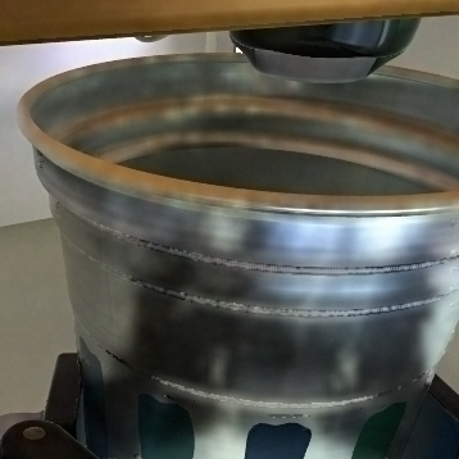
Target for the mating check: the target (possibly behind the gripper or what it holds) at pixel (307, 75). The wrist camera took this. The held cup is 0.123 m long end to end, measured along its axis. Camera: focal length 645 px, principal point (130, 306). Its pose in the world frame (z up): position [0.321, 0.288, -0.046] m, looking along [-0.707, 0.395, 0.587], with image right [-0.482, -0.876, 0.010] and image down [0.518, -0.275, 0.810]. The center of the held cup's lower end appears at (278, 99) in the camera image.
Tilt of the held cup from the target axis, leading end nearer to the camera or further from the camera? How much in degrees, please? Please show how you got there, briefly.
Leading end at (278, 99)
50 mm back along its center line: (247, 325)
If it were straight, that would be at (251, 316)
The difference has a component of 10.1 px nearer to the camera
At about 2.61 px/mm, that's 10.1 / 2.61 = 3.9 mm
Its tail end leans asin(3.9 / 50) = 4° that way, so its leading end points further from the camera
Answer: further, 4°
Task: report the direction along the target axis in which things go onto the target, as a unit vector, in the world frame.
[0.00, 0.00, -1.00]
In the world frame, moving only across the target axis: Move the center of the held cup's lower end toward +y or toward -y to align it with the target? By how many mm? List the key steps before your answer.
Move to the right ≈ 4.6 mm, along [-0.26, -0.97, 0.00]
Move further from the camera ≈ -3.0 mm, along [-0.97, 0.26, 0.00]
y: 4.6 × -0.97 + -3.0 × 0.26 = -5.2 mm
Answer: -y, 5.2 mm
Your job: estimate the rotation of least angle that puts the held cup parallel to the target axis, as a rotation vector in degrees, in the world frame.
[-1, -4, 0]
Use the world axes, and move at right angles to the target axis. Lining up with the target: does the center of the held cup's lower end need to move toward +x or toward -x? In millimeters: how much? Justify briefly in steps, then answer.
Move to the right ≈ 4.6 mm, along [-0.26, -0.97, 0.00]
Move further from the camera ≈ -3.0 mm, along [-0.97, 0.26, 0.00]
x: 4.6 × -0.26 + -3.0 × -0.97 = 1.7 mm
Answer: +x, 1.7 mm
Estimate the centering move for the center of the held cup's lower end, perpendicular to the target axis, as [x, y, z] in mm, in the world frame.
[1.7, -5.2, 0.0]
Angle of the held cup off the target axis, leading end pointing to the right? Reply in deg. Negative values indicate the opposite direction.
1
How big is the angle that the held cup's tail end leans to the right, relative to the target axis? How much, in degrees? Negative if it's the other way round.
-1
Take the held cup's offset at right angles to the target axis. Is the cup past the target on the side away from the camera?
Yes
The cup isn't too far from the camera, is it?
Yes, it is.
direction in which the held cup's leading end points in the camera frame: [0.02, -0.85, -0.53]
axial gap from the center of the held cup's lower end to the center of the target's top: 5.5 mm
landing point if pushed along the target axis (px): (281, 69)
